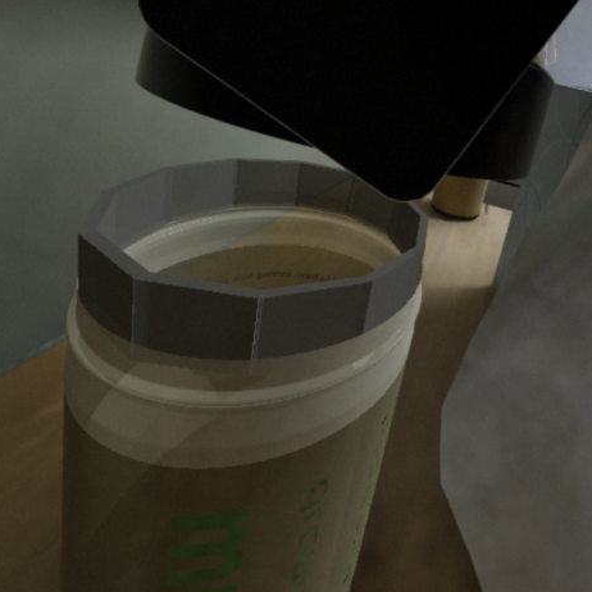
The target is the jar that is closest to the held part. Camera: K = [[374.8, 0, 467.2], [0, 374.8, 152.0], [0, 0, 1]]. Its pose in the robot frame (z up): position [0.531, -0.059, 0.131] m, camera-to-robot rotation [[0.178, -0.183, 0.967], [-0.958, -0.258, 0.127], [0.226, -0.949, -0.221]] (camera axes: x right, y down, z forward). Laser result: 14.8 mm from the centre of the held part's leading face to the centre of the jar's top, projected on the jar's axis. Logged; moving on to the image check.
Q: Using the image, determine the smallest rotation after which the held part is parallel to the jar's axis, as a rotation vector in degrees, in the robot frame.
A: [-2, -7, 0]

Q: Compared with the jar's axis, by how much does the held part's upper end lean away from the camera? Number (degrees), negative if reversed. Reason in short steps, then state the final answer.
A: If it were straight, the held part would be seen about 78° from end-on
It's seen about 84° from end-on
Its upper end leans 84 - 78 = 6° further from the camera, so its bottom points nearer to the camera
Final answer: 6

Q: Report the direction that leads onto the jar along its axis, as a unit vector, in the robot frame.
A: [0.00, 0.00, -1.00]

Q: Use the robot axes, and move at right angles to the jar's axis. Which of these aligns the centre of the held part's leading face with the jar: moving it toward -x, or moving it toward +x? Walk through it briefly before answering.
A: Move to the right ≈ -8.6 mm, along [0.48, -0.88, 0.00]
Move further from the camera ≈ 2.6 mm, along [0.88, 0.48, 0.00]
x: -8.6 × 0.48 + 2.6 × 0.88 = -1.8 mm
Final answer: -x

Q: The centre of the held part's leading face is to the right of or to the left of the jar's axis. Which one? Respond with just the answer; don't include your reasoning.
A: right

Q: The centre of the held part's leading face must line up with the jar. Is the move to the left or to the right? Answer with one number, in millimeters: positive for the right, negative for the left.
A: -8.6

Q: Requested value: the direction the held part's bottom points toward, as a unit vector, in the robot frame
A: [-0.12, 0.03, -0.99]

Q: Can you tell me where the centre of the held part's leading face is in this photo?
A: [362, 124]

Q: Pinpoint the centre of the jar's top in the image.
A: [287, 205]

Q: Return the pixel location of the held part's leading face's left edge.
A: [152, 74]

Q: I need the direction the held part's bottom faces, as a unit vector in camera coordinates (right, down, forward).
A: [-0.27, 0.96, 0.11]

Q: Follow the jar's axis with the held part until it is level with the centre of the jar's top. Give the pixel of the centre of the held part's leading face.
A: [346, 217]
